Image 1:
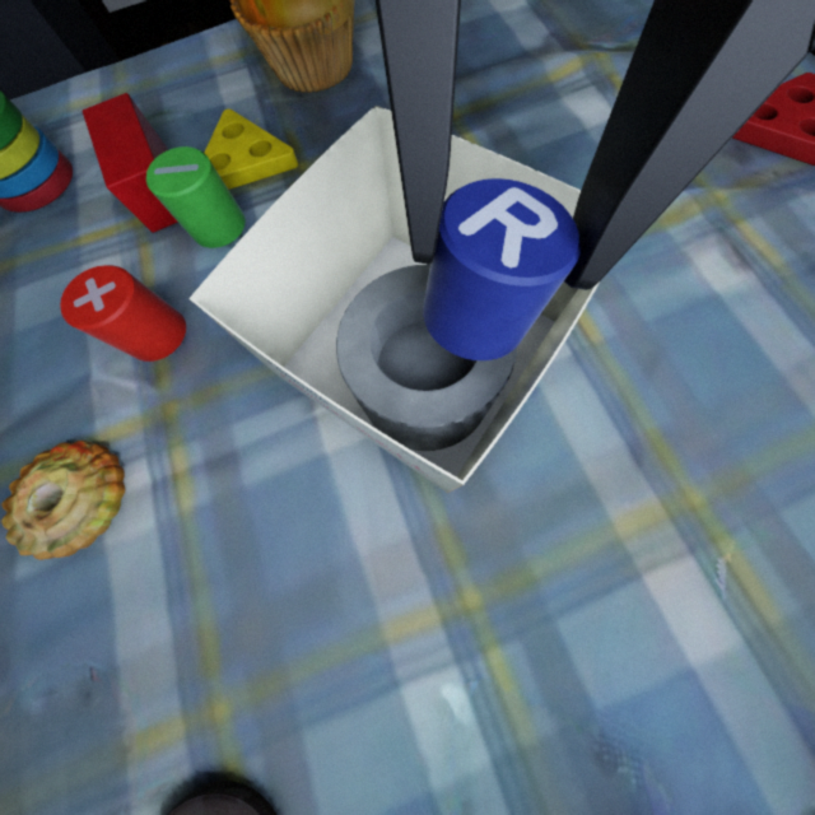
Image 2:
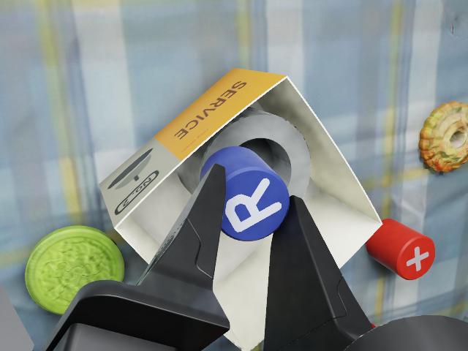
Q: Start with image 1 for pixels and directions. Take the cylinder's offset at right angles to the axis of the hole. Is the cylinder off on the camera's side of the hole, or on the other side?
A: the other side

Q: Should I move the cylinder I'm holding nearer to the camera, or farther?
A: I should move it nearer.

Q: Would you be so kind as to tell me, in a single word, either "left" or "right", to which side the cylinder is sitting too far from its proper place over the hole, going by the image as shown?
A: right

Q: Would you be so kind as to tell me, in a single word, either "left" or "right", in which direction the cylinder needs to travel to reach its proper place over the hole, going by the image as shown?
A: left

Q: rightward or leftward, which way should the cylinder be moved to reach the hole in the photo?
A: leftward

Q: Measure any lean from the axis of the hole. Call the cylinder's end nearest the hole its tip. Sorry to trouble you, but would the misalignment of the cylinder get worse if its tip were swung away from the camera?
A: No

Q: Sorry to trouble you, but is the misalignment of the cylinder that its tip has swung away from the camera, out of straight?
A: No

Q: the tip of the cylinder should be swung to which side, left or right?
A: right

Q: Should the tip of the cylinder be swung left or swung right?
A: It should be swung right.
